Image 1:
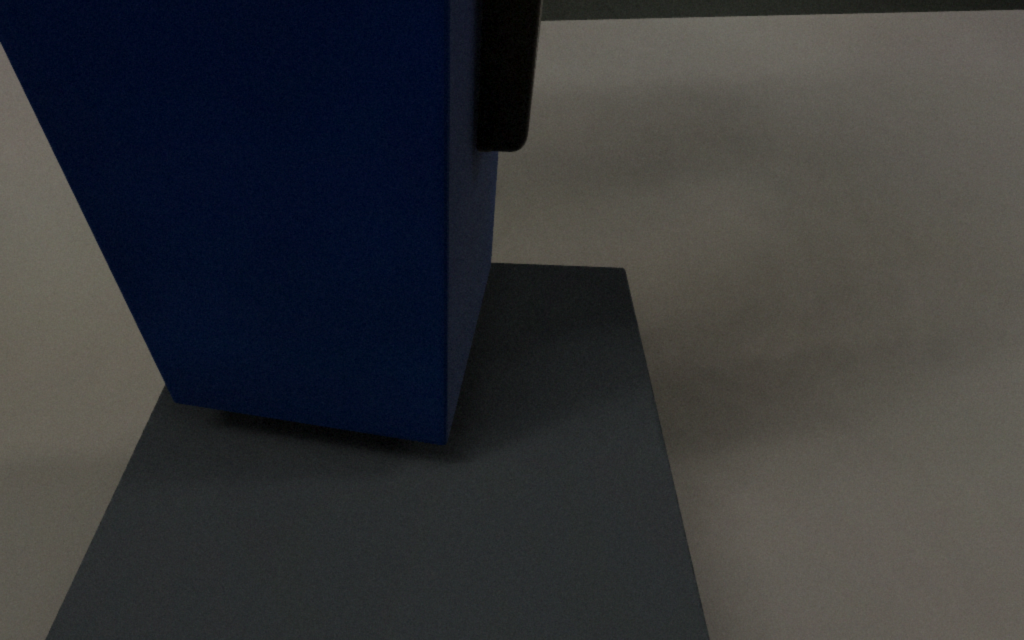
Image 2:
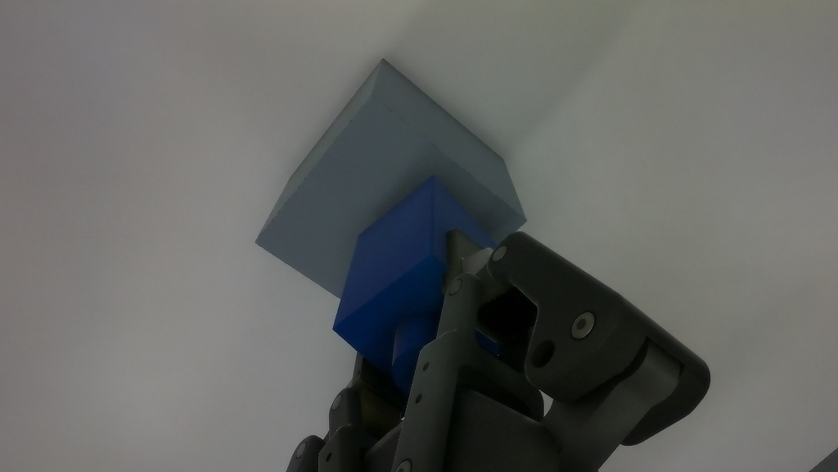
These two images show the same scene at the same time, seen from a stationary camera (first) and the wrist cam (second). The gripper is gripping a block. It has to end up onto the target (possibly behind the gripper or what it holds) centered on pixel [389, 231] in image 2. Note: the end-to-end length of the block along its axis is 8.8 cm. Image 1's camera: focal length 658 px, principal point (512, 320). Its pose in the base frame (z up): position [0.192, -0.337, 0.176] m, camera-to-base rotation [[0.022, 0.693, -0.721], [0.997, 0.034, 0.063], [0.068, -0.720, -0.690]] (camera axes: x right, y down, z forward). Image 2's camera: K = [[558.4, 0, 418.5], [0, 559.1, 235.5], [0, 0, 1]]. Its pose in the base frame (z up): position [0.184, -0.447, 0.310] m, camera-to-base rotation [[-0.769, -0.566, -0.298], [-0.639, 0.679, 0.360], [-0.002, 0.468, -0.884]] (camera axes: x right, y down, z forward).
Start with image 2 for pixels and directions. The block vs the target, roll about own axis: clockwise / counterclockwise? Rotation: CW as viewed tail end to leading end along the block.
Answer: Clockwise

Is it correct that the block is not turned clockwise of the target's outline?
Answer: No

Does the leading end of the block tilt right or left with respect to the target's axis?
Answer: Right

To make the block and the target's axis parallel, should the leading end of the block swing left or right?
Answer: Left

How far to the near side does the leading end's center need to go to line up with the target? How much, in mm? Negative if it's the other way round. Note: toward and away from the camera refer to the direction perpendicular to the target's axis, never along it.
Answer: -1.4

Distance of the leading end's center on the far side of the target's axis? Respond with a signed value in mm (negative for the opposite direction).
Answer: -1.4

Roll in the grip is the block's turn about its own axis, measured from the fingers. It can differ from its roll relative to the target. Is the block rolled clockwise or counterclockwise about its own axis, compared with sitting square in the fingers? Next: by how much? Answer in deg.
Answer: Clockwise, 9 deg

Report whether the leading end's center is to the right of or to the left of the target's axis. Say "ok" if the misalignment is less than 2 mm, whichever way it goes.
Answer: Right

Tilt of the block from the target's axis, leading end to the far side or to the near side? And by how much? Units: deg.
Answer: Far side, 1 deg

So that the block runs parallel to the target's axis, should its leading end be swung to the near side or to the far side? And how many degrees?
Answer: Near side, 1 deg
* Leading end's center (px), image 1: (351, 325)
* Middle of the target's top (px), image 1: (412, 417)
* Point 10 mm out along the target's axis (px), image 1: (410, 380)
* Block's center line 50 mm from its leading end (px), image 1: (311, 54)
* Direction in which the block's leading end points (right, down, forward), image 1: [-0.07, 0.70, 0.71]
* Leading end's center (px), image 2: (428, 240)
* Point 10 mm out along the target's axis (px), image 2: (388, 242)
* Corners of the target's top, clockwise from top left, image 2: (371, 93), (528, 220), (403, 341), (253, 243)
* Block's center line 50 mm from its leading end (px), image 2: (425, 303)
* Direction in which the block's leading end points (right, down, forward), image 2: [0.03, -0.45, 0.89]
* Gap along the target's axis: 9.3 mm
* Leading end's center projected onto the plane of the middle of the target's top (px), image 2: (427, 230)
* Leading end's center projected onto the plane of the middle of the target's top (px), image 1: (356, 360)
